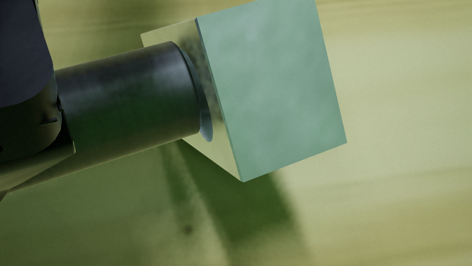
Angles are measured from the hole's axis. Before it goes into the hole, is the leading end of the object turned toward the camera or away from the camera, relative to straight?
away
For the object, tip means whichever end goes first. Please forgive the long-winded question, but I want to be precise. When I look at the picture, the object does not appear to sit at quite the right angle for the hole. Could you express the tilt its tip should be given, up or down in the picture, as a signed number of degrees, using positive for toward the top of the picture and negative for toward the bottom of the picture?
+1.5°
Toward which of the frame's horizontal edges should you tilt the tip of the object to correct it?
Toward the top edge
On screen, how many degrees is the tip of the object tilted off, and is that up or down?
1.5°, down
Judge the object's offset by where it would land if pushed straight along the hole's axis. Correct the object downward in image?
Yes
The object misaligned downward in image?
No
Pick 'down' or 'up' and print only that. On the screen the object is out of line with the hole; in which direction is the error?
up
